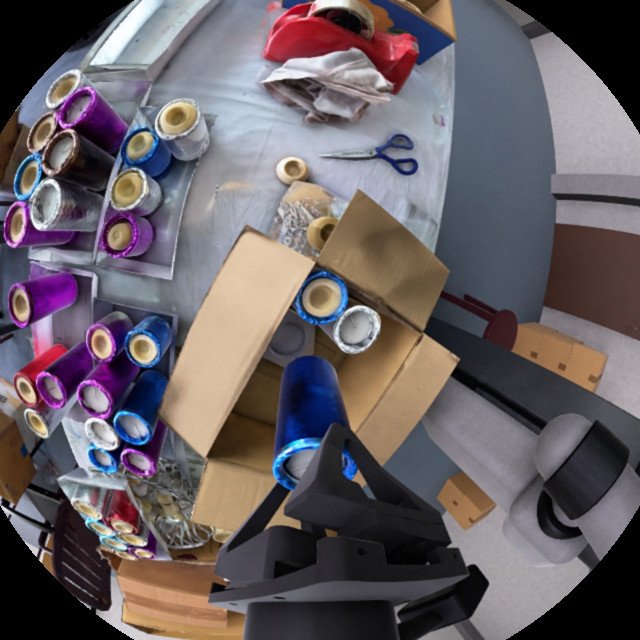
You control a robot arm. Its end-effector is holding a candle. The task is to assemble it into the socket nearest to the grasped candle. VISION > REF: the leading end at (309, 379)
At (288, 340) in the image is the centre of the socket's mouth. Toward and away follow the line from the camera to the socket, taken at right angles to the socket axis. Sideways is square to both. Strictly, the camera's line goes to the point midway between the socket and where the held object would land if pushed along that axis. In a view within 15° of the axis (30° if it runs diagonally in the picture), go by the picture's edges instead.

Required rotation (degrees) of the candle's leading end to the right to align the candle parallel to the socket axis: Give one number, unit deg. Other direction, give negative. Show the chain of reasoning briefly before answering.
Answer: Leading end at (309, 379)
50 mm back along its center line: (311, 412)
If it were straight, that would be at (326, 409)
The difference has a component of 14.3 px to the left
At about 1.3 px/mm, that's 14.3 / 1.3 = 11.0 mm
Its back end leans asin(11.0 / 50) = 13° that way, so its leading end points to the right
=> -13
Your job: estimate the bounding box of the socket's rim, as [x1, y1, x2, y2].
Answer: [268, 321, 307, 359]
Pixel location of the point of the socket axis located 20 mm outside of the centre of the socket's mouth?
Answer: (291, 346)
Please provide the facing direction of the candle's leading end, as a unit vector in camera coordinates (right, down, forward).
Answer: [-0.07, -0.32, 0.95]
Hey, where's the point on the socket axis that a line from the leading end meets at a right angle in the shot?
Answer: (309, 380)
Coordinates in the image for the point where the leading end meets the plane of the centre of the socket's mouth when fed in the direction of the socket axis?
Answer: (288, 339)
